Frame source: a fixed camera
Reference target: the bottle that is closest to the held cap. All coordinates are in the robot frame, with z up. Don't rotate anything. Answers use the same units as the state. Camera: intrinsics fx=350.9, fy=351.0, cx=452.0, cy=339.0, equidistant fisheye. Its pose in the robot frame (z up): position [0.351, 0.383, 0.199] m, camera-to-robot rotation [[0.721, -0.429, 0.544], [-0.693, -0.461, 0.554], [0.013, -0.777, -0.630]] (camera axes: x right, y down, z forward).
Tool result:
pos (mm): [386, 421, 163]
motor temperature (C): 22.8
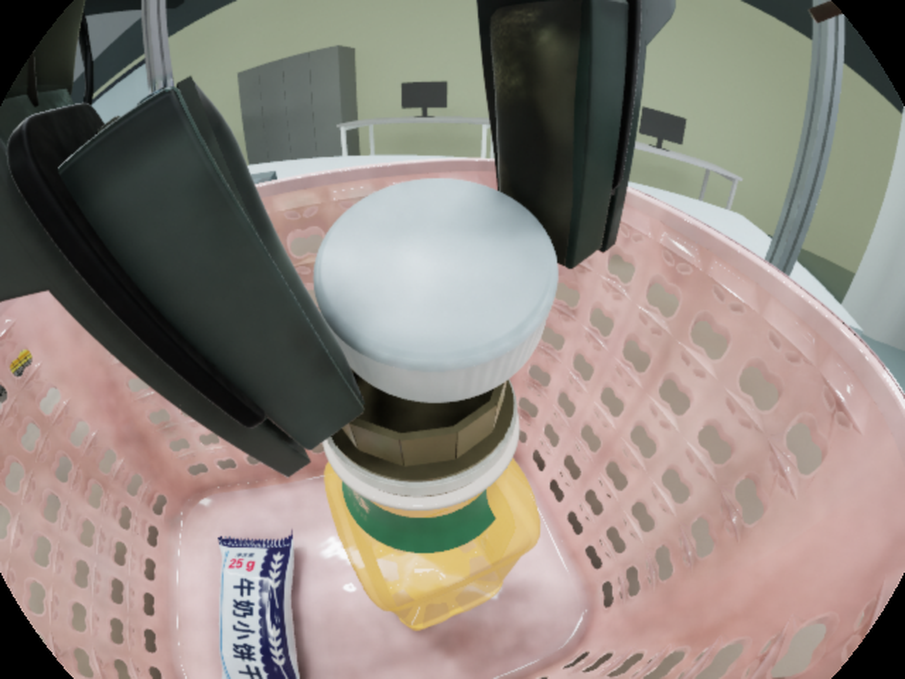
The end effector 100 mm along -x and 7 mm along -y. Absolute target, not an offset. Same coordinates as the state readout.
[286, 414, 163]
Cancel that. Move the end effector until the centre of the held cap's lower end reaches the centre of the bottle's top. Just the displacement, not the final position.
[-7, -2, -10]
